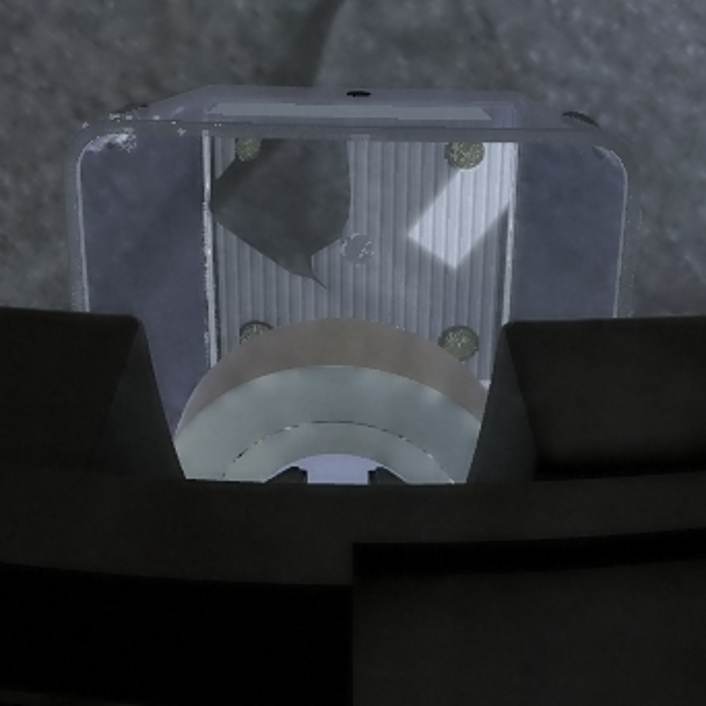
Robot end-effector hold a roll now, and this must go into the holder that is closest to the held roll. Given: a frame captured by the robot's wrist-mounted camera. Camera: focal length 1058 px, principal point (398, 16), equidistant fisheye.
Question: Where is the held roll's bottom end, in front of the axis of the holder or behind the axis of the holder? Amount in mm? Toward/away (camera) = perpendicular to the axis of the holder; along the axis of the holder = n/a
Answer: Behind, 0.5 mm

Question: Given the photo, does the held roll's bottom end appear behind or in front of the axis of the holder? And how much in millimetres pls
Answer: Behind, 0.5 mm
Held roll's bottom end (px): (341, 467)
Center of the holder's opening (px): (348, 392)
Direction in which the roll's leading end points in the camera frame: [-0.01, -0.10, 0.99]
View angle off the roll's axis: 30°
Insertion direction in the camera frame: [-0.01, -0.15, 0.99]
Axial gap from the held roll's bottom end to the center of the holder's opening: 24.7 mm
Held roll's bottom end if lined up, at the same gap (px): (343, 465)
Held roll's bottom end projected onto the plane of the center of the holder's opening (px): (347, 394)
